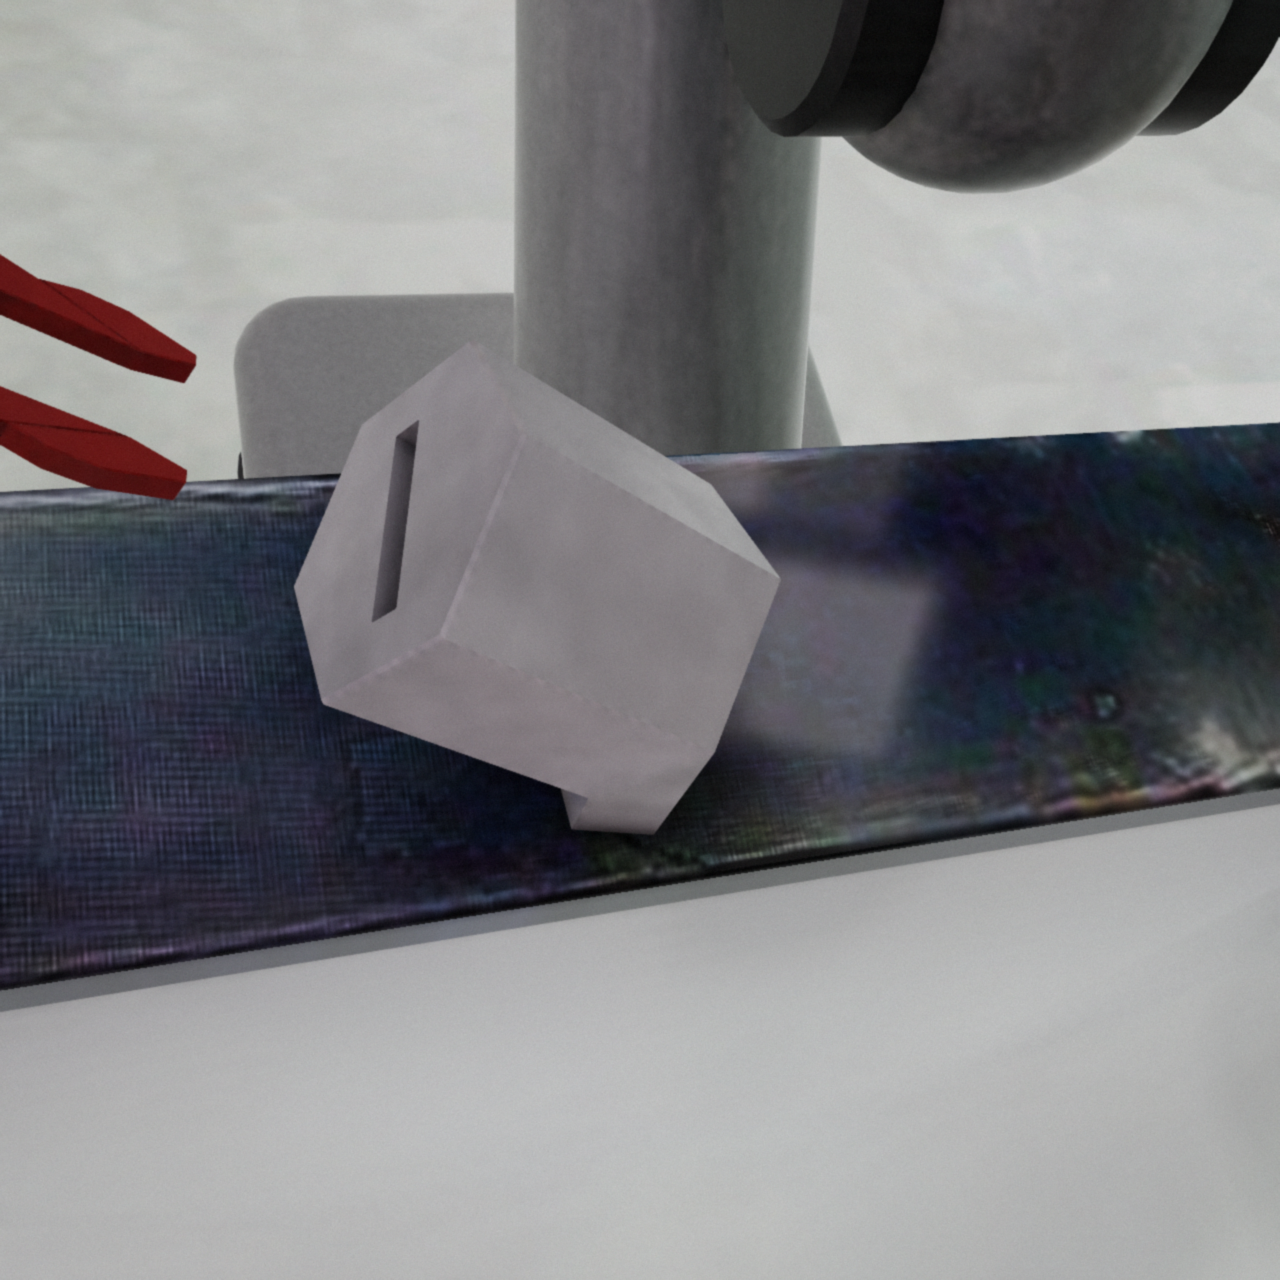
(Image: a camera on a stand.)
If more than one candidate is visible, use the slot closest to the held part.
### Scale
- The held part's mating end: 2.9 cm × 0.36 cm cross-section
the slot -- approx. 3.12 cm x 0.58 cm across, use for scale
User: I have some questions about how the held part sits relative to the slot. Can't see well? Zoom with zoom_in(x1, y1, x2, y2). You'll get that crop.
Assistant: zoom_in(0, 210, 560, 770)
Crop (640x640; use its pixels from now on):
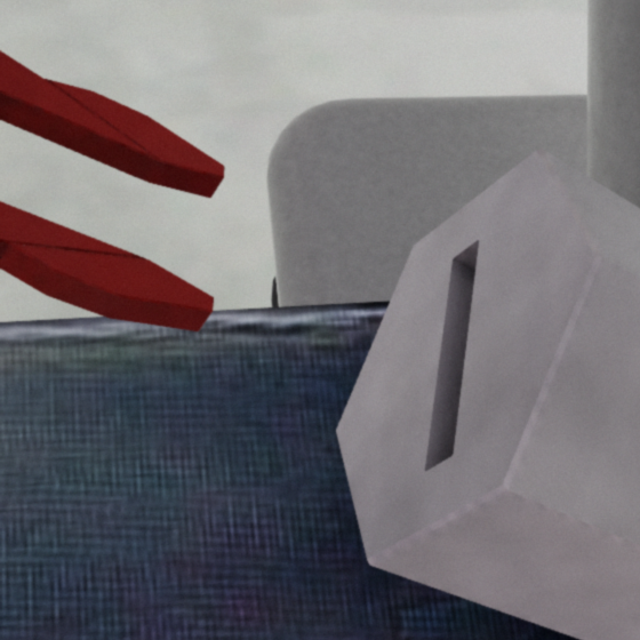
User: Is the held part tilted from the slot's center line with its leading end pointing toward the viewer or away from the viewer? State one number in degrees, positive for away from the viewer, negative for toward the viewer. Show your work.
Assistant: If it were straight, the held part would be seen about 74° from end-on
It's seen about 76° from end-on
Its rear end leans 76 - 74 = 2° away from the viewer, so its leading end points toward the viewer
Answer: -2
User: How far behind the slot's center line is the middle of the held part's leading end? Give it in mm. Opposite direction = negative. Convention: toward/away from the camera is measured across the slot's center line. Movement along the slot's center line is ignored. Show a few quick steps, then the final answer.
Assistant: Leading end at (212, 245), slot at (452, 351)
Gap along the axis ≈ 31.0 mm
Pushed straight in, it lands at (451, 358)
Its miss has a component of 1.4 px toward the viewer
Scale that way ≈ 3.64 px/mm
Offset = 1.4 / 3.64 = 0.4 mm
Answer: -0.4
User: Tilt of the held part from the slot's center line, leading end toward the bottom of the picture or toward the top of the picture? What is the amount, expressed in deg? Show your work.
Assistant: Leading end at (212, 245)
10 mm back along its center line: (119, 207)
If it were straight, that would be at (122, 203)
The difference has a component of 5.5 px toward the bottom of the picture
At about 9.6 px/mm, that's 5.5 / 9.6 = 0.6 mm
Its rear end leans asin(0.6 / 10) = 3° that way, so its leading end points toward the top of the picture
Answer: 3 degrees up
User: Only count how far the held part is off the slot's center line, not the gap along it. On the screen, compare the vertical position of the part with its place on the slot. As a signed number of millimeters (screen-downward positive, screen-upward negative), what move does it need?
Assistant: -0.9 mm
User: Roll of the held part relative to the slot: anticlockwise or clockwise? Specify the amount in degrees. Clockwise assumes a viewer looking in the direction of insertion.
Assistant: 15 degrees anticlockwise
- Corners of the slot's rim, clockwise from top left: (452, 258), (479, 238), (452, 455), (424, 472)
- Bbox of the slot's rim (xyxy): [424, 238, 479, 472]
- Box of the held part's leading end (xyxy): [198, 162, 225, 336]
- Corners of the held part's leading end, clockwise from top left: (225, 162), (213, 314), (198, 336), (212, 184)
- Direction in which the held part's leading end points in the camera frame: [0.76, 0.30, 0.58]
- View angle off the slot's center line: 64 degrees
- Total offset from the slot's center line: 0.9 mm
